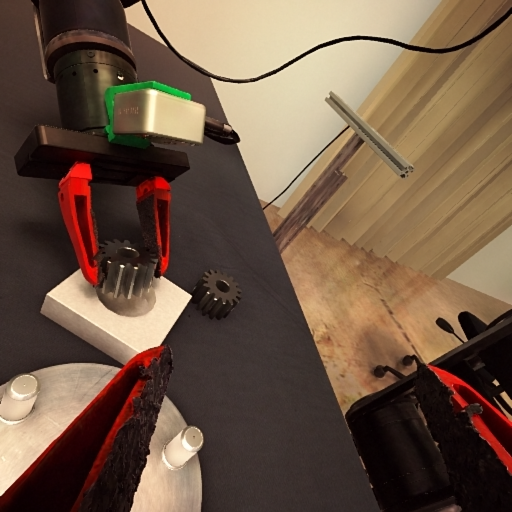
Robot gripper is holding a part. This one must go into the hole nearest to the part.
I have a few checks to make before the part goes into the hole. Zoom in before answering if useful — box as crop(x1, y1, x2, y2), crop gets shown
crop(30, 210, 190, 370)
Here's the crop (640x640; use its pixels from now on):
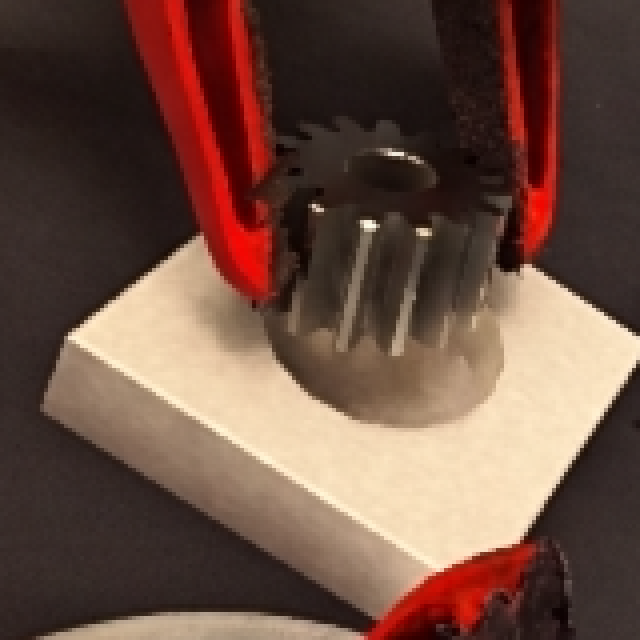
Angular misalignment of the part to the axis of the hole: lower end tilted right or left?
right
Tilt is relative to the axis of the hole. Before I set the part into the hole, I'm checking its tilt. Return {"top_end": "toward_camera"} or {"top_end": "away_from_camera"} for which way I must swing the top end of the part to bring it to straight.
{"top_end": "toward_camera"}
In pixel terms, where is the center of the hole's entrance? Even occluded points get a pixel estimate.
(389, 330)
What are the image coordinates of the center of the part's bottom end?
(364, 290)
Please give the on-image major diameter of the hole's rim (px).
247 px
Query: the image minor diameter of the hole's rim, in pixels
178 px
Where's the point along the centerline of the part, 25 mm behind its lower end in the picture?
(391, 172)
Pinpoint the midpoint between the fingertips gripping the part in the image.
(385, 260)
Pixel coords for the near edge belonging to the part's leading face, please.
(323, 348)
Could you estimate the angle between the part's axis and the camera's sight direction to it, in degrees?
59.0 degrees
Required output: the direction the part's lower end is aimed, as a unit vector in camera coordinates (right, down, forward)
[-0.33, 0.87, 0.36]
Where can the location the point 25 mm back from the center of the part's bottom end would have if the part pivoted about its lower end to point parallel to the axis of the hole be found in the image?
(412, 200)
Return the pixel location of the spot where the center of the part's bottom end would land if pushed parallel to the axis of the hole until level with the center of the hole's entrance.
(351, 315)
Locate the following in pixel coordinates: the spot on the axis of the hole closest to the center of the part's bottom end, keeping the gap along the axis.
(403, 305)
